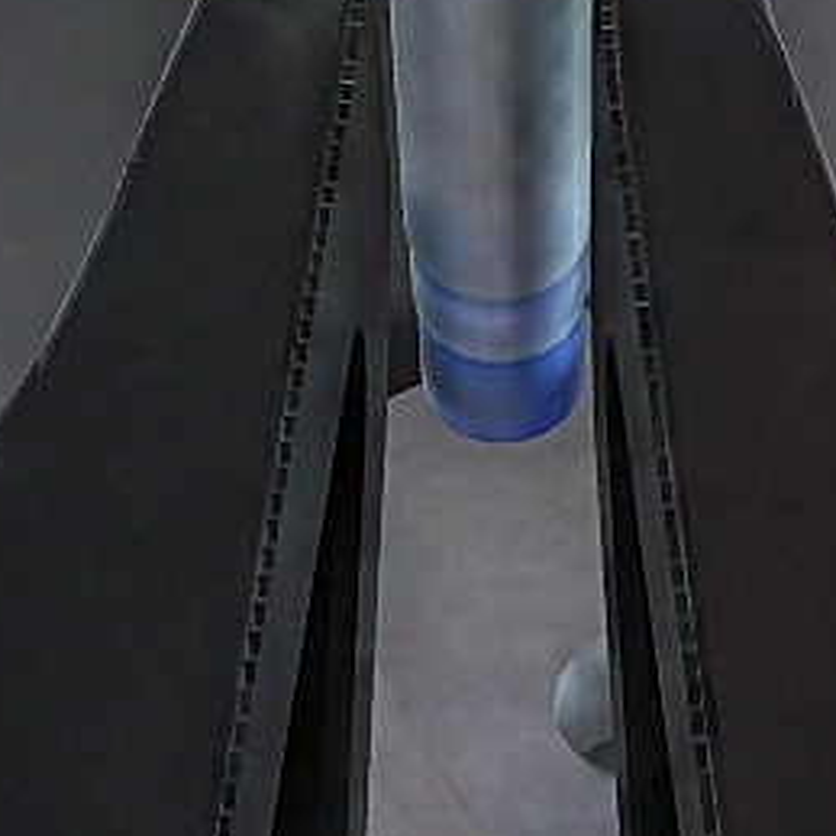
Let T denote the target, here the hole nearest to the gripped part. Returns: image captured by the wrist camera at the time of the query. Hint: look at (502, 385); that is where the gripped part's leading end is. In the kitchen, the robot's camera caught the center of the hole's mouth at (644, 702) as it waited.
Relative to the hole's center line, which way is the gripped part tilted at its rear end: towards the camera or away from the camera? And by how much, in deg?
0 degrees
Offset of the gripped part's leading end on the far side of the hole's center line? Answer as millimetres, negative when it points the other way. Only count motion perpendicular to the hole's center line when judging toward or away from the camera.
4.0
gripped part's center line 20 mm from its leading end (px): (494, 106)
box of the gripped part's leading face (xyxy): [424, 323, 581, 449]
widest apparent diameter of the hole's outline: 182 px
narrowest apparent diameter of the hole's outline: 152 px
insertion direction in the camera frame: [-0.03, 0.64, 0.76]
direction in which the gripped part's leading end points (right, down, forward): [-0.03, 0.64, 0.77]
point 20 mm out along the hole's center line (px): (650, 474)
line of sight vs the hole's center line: 32 degrees
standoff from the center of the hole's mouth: 21.8 mm
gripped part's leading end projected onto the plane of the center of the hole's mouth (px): (510, 638)
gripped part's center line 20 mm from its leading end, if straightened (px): (494, 103)
